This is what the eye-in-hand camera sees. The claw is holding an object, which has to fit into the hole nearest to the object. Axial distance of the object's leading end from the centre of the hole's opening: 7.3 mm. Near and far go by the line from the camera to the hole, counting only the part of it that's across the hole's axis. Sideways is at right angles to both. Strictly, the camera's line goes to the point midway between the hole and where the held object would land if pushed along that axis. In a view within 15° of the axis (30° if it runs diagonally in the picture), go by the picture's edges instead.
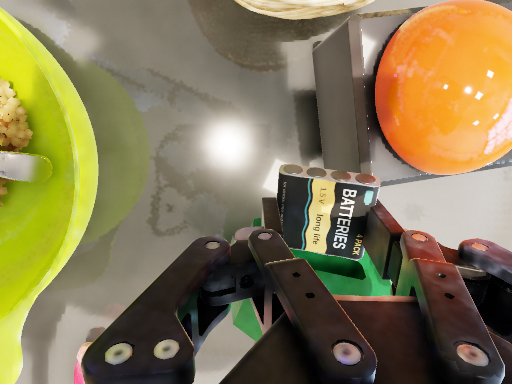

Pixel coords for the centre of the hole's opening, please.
(323, 262)

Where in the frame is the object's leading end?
(317, 247)

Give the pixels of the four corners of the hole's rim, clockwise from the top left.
(280, 243), (361, 261), (367, 281), (281, 262)

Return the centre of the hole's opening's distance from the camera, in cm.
18.7 cm

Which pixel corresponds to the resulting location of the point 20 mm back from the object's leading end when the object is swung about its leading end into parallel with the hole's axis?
(333, 219)

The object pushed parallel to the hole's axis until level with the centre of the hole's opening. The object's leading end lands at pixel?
(311, 256)

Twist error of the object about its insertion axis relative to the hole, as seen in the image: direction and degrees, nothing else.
clockwise 14°

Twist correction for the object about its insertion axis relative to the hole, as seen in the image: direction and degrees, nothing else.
counterclockwise 14°

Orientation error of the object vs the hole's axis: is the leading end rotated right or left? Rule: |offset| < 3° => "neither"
right

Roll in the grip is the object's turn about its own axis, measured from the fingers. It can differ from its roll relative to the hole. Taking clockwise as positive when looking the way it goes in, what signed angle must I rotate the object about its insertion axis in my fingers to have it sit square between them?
-14°
